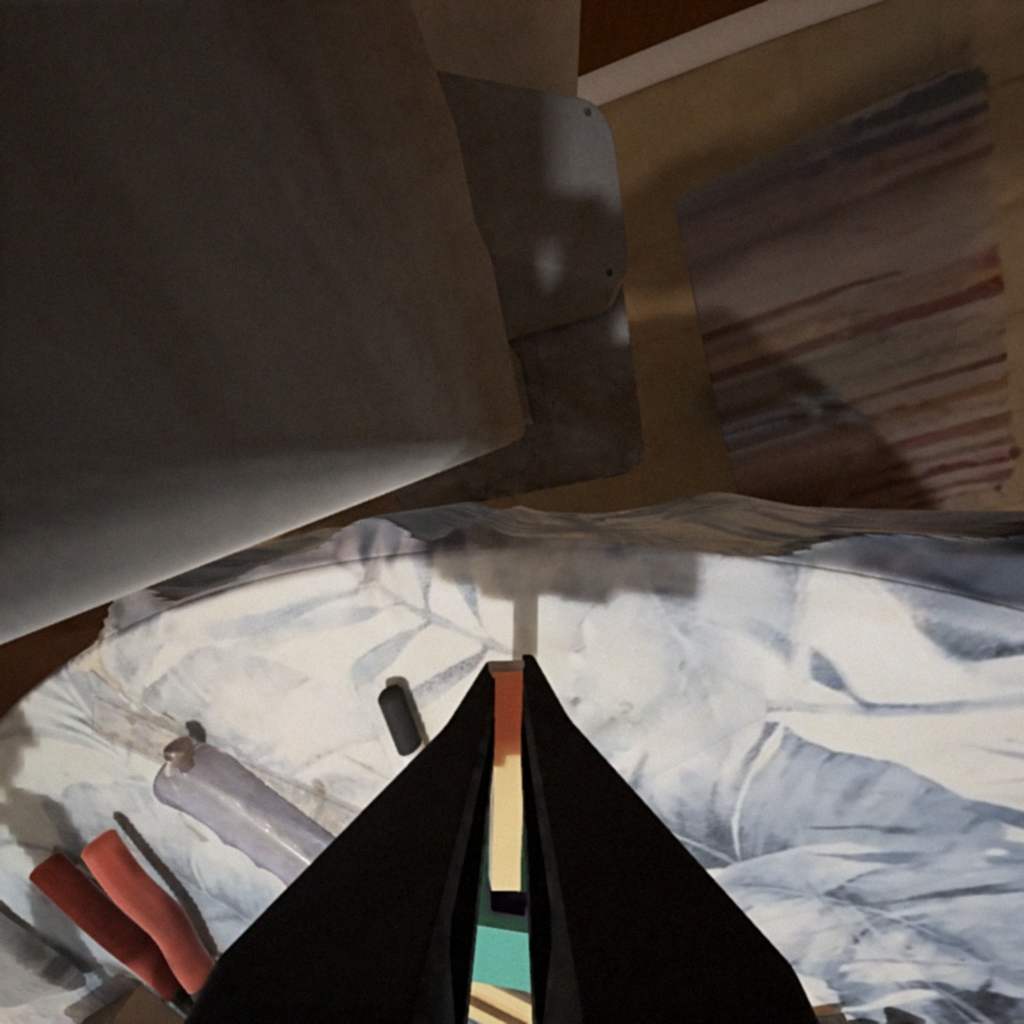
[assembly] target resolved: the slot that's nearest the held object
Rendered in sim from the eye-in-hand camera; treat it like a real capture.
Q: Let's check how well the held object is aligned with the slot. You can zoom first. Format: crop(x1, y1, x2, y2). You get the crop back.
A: crop(410, 790, 620, 1000)
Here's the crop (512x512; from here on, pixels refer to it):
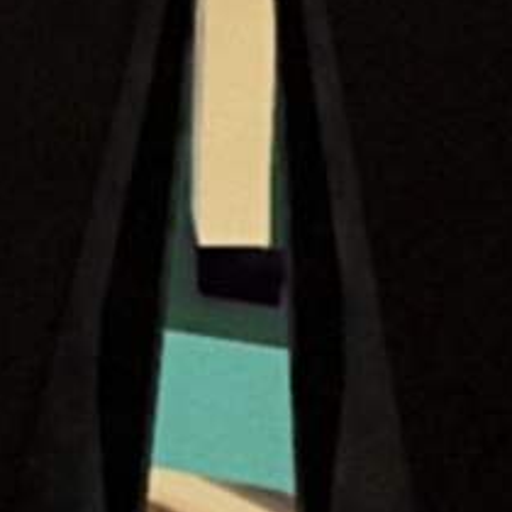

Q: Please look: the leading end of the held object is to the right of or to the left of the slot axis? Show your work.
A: Leading end at [230, 228], slot at [236, 271]
Gap along the axis ≈ 14.0 mm
Pushed straight in, it lands at [230, 297]
Its miss has a component of 6.1 px to the left
Scale that way ≈ 6.75 px/mm
Offset = 6.1 / 6.75 = 0.9 mm
Answer: Left

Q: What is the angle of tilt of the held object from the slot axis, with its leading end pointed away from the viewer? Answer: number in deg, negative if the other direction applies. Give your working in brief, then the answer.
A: If it were straight, the held object would be seen about 30° from end-on
It's seen about 25° from end-on
Its tail end leans 30 - 25 = 5° toward the viewer, so its leading end points away from the viewer
Answer: 5

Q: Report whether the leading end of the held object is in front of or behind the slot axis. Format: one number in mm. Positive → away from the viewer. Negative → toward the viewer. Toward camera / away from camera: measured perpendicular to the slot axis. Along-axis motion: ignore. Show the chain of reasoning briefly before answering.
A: Leading end at [230, 228], slot at [236, 271]
Gap along the axis ≈ 14.0 mm
Pushed straight in, it lands at [230, 297]
Its miss has a component of 25.8 px toward the viewer
Scale that way ≈ 8.91 px/mm
Offset = 25.8 / 8.91 = 2.9 mm
Answer: -2.9

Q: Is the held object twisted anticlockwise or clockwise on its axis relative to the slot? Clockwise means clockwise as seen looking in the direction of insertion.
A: Anticlockwise

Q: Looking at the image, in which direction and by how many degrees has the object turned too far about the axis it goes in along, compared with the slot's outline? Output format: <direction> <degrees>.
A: counterclockwise 6

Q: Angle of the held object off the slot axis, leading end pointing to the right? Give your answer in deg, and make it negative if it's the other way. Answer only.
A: 0

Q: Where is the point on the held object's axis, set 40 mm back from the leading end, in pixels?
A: [230, 40]

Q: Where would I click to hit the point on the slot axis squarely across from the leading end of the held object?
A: [236, 203]

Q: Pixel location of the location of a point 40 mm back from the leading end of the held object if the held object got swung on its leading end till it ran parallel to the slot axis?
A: [228, 11]
